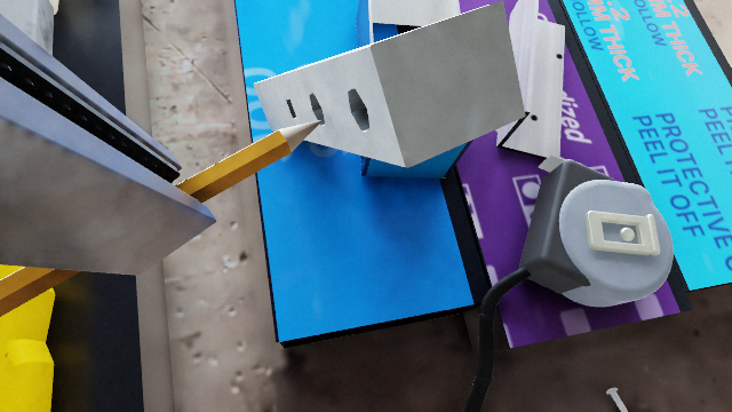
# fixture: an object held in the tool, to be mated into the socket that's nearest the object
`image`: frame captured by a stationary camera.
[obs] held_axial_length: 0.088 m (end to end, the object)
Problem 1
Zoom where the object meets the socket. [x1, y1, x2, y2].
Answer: [220, 40, 370, 190]
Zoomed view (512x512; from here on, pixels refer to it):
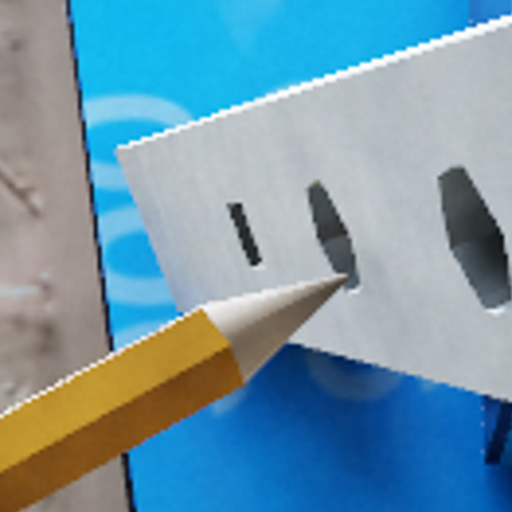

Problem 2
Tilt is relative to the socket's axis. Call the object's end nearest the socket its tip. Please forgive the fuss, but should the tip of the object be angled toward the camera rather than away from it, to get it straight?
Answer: Yes

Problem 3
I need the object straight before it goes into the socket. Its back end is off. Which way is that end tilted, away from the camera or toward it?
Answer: Toward the camera.

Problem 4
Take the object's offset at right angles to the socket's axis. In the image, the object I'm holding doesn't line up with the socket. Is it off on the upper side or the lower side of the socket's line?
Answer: lower

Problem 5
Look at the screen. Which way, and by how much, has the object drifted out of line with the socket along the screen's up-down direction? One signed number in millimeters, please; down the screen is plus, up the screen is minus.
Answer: +3.2 mm

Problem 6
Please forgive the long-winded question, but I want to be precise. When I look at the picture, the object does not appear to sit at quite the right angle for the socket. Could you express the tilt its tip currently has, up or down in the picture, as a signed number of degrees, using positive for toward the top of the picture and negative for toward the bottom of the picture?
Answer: +7°

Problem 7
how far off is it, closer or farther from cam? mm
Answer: closer, 5.4 mm

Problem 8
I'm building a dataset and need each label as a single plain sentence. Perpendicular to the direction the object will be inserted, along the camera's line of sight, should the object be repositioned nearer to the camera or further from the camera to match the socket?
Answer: It should be repositioned further from the camera.

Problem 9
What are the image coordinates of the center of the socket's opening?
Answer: (333,238)

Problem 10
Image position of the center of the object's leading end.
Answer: (346,276)

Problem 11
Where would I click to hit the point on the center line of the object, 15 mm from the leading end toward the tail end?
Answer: (184,366)

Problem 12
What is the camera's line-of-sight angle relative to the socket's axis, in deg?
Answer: 75

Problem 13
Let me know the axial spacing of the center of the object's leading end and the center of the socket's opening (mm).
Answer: 1.5

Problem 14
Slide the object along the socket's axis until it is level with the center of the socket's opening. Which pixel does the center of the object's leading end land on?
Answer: (364,270)

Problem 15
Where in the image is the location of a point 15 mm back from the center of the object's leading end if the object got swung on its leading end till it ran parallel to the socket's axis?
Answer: (170,343)
